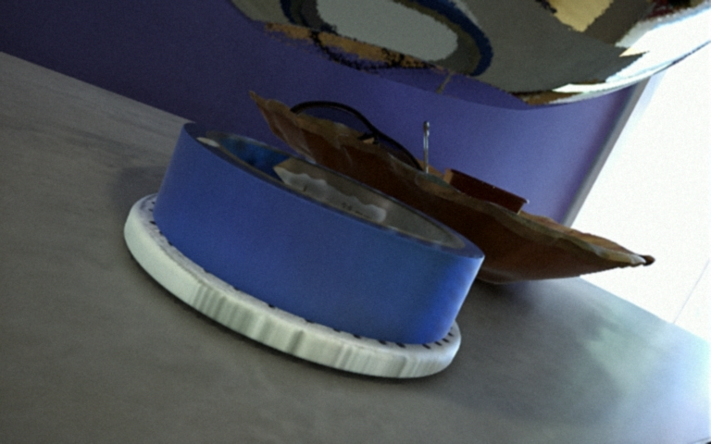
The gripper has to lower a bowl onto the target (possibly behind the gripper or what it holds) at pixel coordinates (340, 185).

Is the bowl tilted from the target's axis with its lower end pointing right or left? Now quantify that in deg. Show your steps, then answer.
Lower end at x=390, y=70
10 mm back along its center line: x=400, y=36
If it were straight, that would be at x=404, y=37
The difference has a component of 4.2 px left
At about 3.39 px/mm, that's 4.2 / 3.39 = 1.2 mm
Its top leans asin(1.2 / 10) = 7° that way, so its lower end points right
Answer: right, 7°
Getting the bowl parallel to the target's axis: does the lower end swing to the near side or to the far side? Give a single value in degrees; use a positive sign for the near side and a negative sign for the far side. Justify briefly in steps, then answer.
Lower end at x=390, y=70
10 mm back along its center line: x=400, y=36
If it were straight, that would be at x=404, y=37
The difference has a component of 0.5 px to the near side
At about 0.79 px/mm, that's 0.5 / 0.79 = 0.6 mm
Its top leans asin(0.6 / 10) = 3° that way, so its lower end points to the far side
Answer: 3
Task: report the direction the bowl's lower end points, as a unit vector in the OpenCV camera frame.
[-0.28, 0.93, 0.23]
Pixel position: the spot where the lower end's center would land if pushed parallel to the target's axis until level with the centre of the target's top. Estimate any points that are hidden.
x=341, y=184
